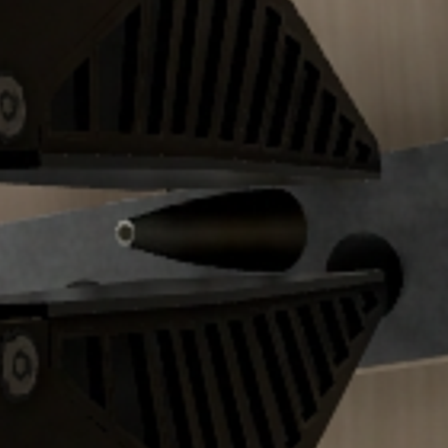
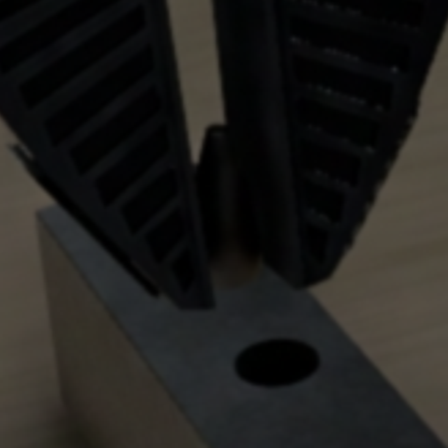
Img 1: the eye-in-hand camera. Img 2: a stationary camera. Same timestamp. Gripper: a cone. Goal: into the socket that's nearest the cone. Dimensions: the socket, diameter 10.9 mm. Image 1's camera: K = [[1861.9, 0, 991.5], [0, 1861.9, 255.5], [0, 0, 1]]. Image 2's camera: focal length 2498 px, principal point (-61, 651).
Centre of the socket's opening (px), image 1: (363, 277)
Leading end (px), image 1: (275, 230)
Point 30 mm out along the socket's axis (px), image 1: (176, 284)
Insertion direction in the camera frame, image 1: [0.32, -0.01, 0.95]
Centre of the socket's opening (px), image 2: (276, 362)
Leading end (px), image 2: (224, 267)
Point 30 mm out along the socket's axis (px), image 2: (260, 154)
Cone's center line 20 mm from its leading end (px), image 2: (216, 129)
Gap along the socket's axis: 15.4 mm
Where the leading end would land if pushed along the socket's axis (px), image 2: (233, 371)
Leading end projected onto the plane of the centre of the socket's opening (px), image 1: (364, 230)
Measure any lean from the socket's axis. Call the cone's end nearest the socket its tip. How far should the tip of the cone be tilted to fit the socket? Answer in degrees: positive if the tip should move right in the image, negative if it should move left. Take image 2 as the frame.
+2°
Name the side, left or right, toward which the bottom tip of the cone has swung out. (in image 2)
left
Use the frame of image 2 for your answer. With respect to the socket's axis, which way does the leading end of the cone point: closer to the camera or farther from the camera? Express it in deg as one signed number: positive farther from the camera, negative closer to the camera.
+5
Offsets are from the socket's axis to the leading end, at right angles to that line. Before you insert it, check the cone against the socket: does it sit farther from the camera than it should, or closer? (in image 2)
Closer
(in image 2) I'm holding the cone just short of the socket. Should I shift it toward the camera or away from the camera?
I should shift it away from the camera.
